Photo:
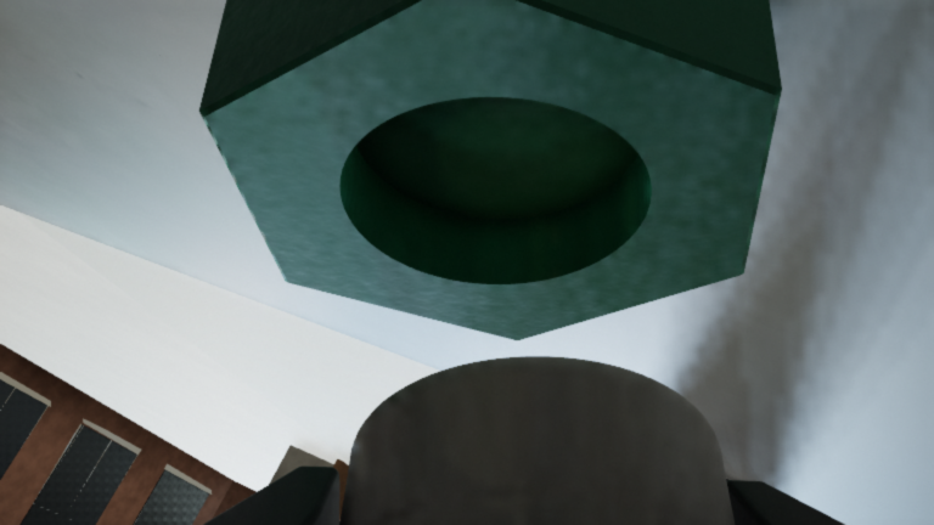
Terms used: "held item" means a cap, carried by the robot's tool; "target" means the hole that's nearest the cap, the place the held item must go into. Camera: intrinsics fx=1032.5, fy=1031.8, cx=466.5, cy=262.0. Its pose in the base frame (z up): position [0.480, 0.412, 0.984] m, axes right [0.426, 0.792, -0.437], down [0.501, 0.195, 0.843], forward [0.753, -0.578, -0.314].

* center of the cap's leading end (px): (534, 453)
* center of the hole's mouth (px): (495, 203)
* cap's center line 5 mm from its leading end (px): (535, 496)
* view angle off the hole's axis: 54°
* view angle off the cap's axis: 59°
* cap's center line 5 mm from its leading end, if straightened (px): (534, 499)
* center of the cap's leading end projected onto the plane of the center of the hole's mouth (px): (540, 172)
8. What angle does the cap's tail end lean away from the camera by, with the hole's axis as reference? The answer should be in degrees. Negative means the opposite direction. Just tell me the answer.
-9
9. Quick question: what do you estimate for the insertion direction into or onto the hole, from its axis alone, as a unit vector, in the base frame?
[0.00, -0.43, -0.90]
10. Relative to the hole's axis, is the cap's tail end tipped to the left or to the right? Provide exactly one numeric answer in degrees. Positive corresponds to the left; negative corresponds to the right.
-1
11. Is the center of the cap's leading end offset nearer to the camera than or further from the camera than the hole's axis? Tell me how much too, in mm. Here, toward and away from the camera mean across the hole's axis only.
nearer, 7 mm
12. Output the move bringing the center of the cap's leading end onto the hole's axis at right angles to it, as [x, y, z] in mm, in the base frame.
[3.9, -7.0, 3.3]
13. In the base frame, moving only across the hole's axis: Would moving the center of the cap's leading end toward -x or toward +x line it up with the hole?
+x
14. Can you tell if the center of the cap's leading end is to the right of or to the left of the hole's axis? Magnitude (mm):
right, 5 mm
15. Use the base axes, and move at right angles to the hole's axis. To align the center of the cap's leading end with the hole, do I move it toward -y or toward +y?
-y
